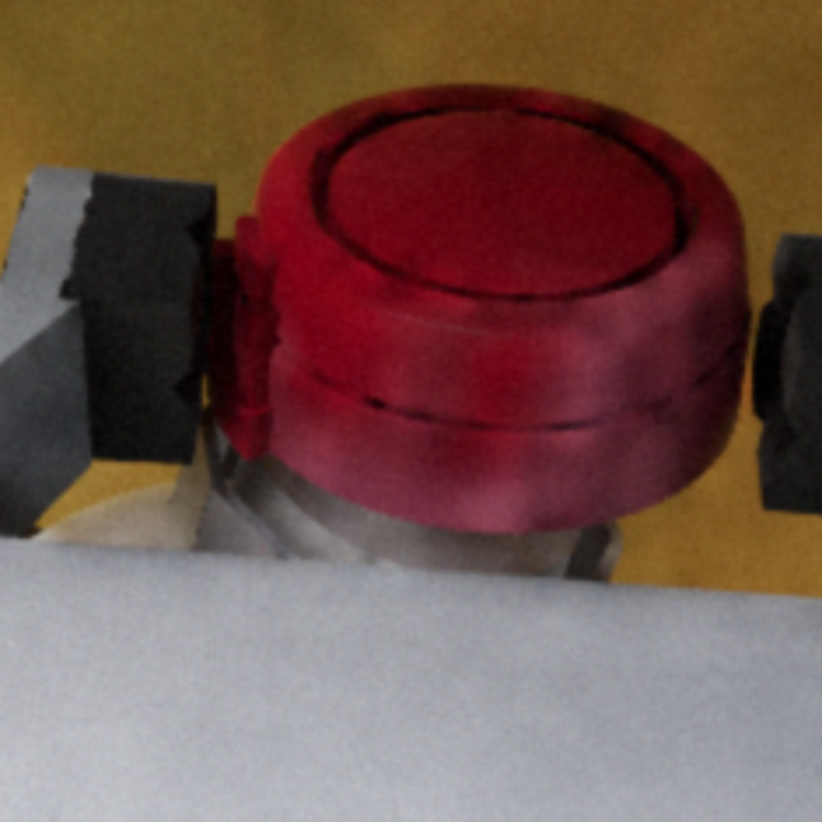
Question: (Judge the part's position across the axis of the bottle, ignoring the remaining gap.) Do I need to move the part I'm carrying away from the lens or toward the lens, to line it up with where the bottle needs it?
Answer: I need to move it away from the lens.
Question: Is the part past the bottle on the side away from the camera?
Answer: No
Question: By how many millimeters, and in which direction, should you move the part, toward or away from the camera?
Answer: 1.6 mm away from the camera
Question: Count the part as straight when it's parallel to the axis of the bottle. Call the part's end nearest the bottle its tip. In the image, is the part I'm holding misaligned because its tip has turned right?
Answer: Yes
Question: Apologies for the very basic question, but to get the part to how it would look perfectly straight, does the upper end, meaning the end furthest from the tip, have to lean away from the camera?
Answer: Yes
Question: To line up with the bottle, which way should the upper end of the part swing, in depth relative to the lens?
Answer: Away from the lens
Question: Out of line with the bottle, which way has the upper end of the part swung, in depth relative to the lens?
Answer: Toward the lens
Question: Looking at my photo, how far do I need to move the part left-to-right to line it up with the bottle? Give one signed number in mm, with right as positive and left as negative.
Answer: -1.4 mm
